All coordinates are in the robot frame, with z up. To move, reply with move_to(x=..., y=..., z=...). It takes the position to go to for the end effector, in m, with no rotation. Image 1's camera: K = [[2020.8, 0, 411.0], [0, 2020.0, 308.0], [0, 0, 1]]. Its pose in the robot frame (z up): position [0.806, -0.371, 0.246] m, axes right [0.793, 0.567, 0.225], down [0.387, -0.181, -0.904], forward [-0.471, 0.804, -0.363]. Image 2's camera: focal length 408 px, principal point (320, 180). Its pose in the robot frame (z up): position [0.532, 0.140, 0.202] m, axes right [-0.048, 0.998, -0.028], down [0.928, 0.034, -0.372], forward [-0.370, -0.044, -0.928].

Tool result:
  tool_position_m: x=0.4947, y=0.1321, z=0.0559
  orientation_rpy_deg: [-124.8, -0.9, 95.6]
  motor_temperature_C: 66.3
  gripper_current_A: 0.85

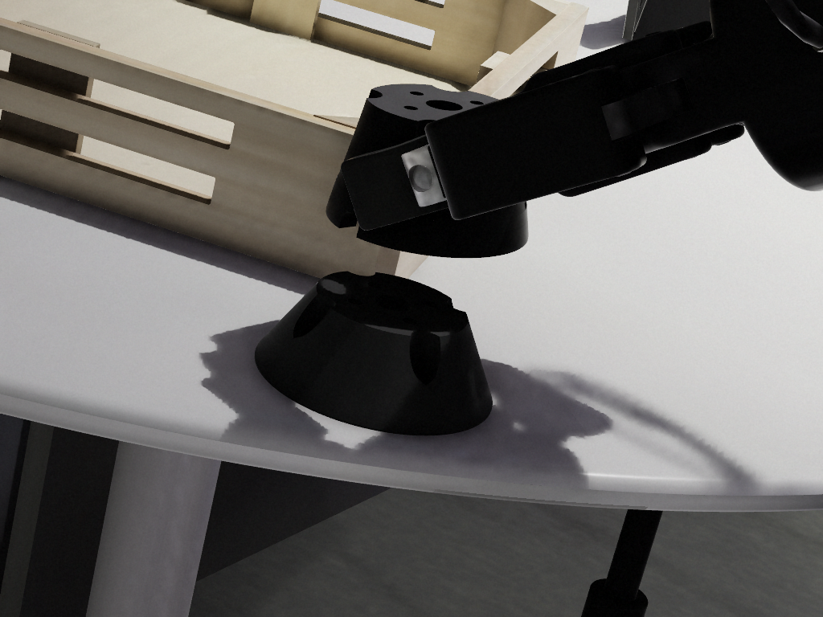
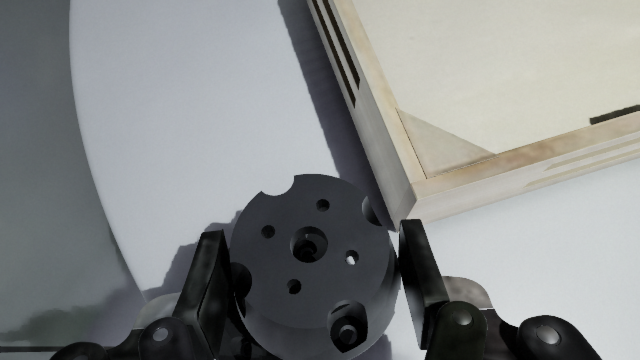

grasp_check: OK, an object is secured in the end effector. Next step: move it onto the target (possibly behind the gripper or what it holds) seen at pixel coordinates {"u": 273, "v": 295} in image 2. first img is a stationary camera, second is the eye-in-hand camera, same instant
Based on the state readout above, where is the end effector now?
x=0.4947, y=0.1321, z=0.0559

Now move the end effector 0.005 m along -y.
move_to(x=0.4947, y=0.1271, z=0.0559)

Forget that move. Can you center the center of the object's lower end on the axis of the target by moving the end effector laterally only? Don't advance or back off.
move_to(x=0.5007, y=0.1133, z=0.0559)
